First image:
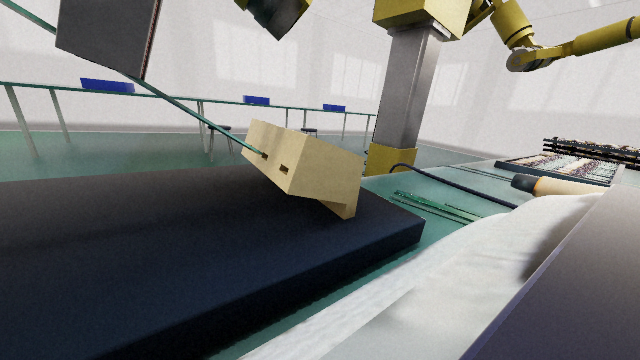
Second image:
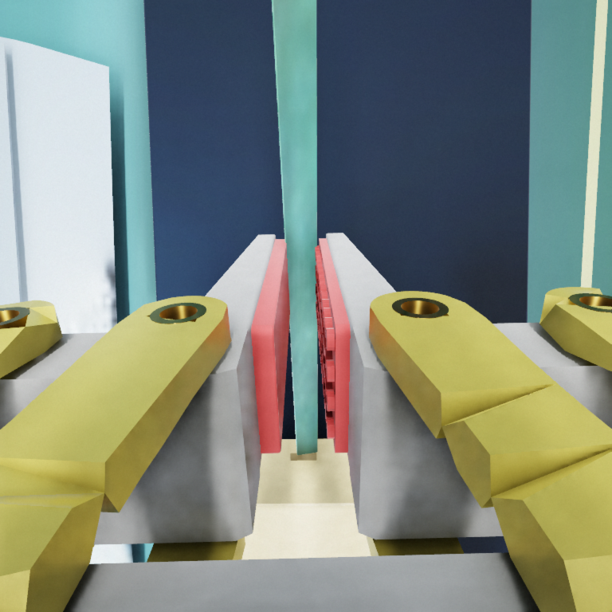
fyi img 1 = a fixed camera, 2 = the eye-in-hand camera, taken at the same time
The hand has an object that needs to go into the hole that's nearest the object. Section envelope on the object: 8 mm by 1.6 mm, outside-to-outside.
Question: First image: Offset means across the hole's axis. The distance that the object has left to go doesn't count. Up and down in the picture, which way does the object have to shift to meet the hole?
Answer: Down
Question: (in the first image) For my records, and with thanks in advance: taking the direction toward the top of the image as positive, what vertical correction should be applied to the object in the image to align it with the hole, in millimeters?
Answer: -1 mm
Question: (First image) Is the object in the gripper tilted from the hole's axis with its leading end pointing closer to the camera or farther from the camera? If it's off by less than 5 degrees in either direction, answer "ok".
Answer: ok
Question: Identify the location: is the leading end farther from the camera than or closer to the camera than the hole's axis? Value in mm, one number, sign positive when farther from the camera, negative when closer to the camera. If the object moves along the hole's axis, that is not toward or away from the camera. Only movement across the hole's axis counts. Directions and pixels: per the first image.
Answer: 1
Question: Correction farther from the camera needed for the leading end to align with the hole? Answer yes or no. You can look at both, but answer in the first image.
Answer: No
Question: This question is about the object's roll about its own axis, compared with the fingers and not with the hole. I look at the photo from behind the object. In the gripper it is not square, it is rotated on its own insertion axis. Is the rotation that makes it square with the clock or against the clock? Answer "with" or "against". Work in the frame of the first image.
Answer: with
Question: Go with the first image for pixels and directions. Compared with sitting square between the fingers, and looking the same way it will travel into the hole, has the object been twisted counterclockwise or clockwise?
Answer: counterclockwise
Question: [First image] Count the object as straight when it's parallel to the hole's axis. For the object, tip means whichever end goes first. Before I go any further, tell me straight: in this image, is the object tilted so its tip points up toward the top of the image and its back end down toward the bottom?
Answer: No
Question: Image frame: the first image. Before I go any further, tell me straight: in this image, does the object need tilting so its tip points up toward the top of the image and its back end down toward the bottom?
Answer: Yes
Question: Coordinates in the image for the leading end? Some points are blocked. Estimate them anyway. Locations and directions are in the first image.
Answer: (260, 153)
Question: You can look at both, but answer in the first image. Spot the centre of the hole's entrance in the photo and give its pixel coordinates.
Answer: (264, 156)
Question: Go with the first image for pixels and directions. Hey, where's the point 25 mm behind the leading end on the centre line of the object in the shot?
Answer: (225, 133)
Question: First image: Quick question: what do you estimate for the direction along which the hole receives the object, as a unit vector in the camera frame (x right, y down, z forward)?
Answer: [0.76, 0.19, 0.63]
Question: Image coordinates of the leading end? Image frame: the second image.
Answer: (307, 452)
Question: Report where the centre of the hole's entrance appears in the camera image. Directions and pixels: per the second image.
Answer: (303, 456)
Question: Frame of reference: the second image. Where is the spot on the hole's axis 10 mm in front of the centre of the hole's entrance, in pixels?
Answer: (302, 435)
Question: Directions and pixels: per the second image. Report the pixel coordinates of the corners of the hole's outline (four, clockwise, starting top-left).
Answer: (290, 453), (316, 452), (316, 460), (289, 460)
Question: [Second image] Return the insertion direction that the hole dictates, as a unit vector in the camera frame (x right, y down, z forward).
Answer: [0.03, 0.93, 0.37]
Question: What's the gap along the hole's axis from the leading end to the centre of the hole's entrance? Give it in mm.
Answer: 3 mm
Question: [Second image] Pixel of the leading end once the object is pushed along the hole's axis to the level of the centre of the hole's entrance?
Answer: (307, 457)
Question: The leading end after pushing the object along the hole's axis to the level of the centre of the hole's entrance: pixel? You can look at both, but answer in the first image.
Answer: (264, 154)
